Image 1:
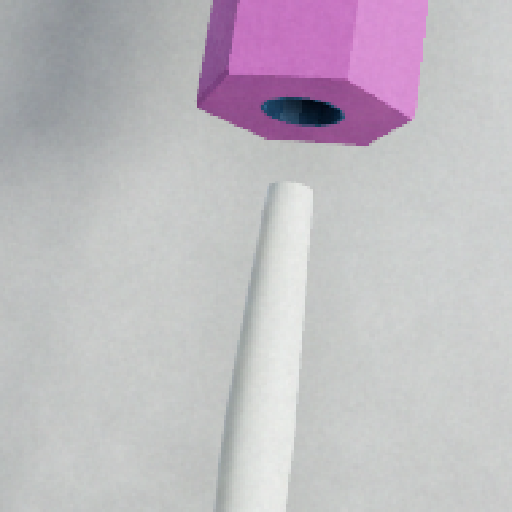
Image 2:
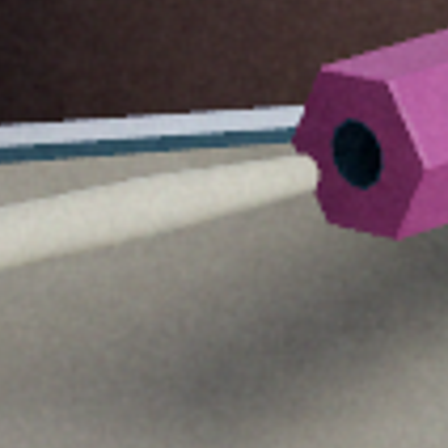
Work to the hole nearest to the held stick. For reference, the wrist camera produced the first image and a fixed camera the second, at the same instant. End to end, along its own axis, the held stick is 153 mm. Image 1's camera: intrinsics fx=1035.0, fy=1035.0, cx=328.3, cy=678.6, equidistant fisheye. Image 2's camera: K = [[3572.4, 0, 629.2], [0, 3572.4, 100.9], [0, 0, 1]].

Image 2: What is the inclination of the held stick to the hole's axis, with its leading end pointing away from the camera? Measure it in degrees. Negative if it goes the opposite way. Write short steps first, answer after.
If it were straight, the held stick would be seen about 48° from end-on
It's seen about 46° from end-on
Its rear end leans 48 - 46 = 2° closer to the camera, so its leading end points farther from the camera
Answer: 2

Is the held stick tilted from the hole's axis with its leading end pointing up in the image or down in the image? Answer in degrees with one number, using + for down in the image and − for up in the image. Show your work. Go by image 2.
Leading end at (307, 173)
30 mm back along its center line: (31, 233)
If it were straight, that would be at (30, 264)
The difference has a component of 29.3 px up in the image
At about 13.07 px/mm, that's 29.3 / 13.07 = 2.2 mm
Its rear end leans asin(2.2 / 30) = 4° that way, so its leading end points down in the image
Answer: 4

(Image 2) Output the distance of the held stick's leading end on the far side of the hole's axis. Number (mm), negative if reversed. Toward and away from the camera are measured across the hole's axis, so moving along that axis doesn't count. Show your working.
Image 2: leading end at (307, 173), hole at (357, 154)
Image 1: leading end at (290, 184), hole at (303, 112)
Let g be the gap along the axis, d the offset away from image 2's camera, and s the offset downward in image 2
s ≈ 0.2 mm
In image 2 it looks 4.4 mm out along the axis: 0.73 g + 0.68 d = 4.4
In image 1 it looks -0.2 mm across the axis (right is positive): -0.84 d + 0.55 s = -0.2
Solving: g = 5.7 mm, d = 0.4 mm
Answer: 0.4

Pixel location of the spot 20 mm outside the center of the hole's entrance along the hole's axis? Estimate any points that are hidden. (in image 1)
(268, 378)

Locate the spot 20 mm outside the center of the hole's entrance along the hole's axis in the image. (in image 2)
(182, 211)

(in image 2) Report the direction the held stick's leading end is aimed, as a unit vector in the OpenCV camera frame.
[0.63, -0.14, 0.76]

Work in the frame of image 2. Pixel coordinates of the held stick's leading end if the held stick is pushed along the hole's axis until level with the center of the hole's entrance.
(355, 157)

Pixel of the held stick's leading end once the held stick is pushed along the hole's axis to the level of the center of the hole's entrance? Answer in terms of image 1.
(300, 113)

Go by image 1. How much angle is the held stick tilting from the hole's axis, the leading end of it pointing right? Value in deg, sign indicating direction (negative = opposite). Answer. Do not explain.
0

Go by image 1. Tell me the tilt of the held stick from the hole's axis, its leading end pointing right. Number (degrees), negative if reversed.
0
